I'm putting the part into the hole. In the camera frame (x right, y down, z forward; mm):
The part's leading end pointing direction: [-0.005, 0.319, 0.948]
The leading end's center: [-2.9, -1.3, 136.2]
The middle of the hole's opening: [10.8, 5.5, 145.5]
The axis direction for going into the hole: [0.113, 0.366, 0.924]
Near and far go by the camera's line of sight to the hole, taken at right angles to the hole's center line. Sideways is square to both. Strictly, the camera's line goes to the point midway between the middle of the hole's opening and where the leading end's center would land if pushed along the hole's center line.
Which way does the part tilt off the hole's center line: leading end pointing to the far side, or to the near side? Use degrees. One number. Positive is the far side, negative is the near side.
+4

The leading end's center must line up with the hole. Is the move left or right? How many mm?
11.5 mm right

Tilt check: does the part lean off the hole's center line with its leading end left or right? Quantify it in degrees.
6° left

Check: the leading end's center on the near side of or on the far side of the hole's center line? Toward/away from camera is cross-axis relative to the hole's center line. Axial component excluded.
far side
